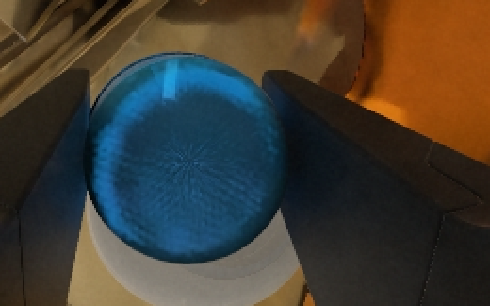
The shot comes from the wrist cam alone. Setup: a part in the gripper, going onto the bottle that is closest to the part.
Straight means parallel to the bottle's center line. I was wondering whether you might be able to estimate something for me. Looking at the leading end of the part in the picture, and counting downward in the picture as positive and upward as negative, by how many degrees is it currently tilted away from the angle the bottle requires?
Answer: -12°
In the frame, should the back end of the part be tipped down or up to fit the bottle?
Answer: up
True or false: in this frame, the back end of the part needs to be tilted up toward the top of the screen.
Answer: True
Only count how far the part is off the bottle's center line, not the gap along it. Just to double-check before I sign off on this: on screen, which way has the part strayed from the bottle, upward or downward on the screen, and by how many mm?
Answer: Upward, 9.3 mm
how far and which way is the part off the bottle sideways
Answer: 11.2 mm left
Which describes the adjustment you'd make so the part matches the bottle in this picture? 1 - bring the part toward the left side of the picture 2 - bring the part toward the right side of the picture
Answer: 2
